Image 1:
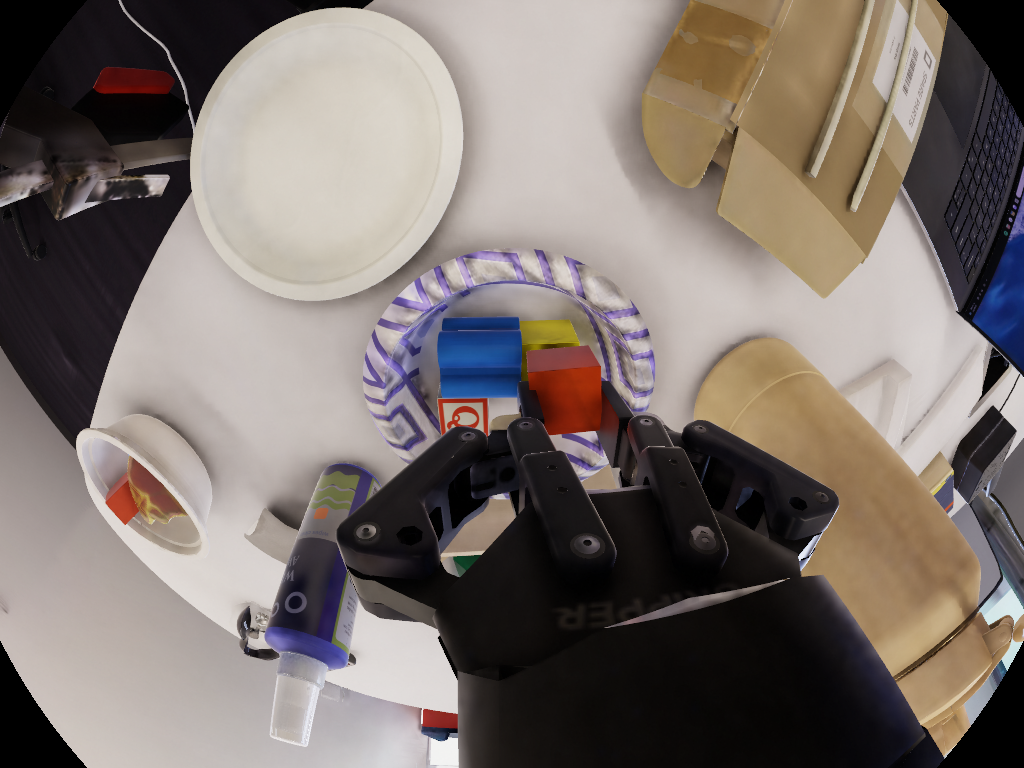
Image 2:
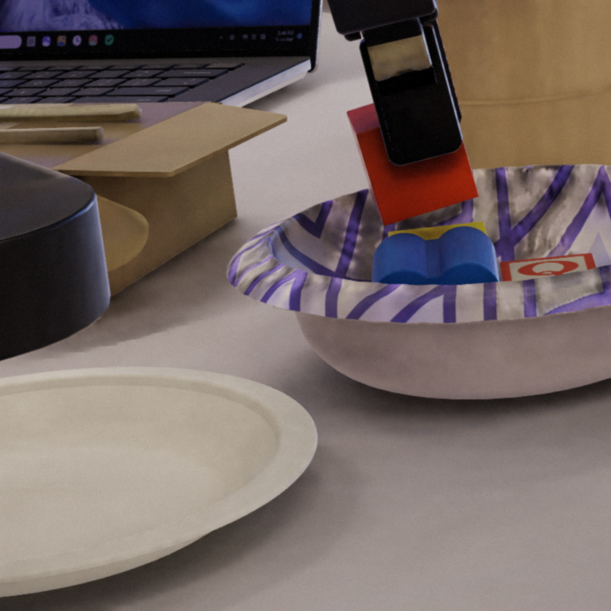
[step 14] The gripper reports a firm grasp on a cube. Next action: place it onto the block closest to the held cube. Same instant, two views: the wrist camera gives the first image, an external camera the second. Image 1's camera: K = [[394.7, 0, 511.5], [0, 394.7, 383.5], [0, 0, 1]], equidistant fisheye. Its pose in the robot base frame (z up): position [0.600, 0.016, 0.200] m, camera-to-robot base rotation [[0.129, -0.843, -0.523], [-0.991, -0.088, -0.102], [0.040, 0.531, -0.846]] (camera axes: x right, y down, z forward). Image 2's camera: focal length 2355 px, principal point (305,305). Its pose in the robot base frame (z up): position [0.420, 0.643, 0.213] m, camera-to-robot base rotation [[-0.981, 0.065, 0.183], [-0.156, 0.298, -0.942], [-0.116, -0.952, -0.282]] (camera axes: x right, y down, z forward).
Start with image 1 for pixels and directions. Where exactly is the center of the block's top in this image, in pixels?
(549,369)
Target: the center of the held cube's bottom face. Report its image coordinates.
(559,377)
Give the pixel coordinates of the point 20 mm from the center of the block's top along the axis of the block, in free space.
(555,391)
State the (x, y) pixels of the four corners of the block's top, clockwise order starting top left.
(520,344), (580,342), (577,392), (521,395)
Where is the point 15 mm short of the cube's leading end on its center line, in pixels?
(563,389)
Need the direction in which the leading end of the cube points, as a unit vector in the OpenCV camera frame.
[0.02, -0.38, 0.93]
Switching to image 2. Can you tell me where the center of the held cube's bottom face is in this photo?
(425,198)
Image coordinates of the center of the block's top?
(438,238)
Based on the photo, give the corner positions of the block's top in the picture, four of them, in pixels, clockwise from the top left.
(387,231), (483,220), (491,245), (390,256)
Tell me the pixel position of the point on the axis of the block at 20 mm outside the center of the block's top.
(431,172)
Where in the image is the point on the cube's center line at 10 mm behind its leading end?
(415,167)
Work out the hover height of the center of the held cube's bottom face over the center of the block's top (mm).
12
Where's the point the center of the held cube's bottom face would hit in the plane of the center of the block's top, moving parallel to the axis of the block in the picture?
(429,236)
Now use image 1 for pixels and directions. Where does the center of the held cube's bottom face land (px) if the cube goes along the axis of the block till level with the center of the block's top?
(556,364)
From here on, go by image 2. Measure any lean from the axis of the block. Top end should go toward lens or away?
away
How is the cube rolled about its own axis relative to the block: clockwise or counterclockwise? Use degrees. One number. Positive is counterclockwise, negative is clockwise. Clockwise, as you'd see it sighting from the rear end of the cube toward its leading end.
4
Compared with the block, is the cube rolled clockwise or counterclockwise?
Counterclockwise
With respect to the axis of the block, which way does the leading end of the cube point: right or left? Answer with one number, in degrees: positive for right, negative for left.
10
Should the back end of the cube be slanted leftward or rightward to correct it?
It should be slanted rightward.
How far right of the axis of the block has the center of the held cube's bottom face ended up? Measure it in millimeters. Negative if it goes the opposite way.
-3
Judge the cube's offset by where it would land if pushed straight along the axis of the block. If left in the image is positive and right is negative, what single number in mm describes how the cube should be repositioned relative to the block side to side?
-3 mm
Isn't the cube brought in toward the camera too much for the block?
No
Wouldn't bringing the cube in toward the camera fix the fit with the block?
Yes
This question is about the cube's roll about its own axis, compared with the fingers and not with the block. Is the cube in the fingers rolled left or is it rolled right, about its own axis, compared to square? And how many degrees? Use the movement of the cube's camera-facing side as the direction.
7° right
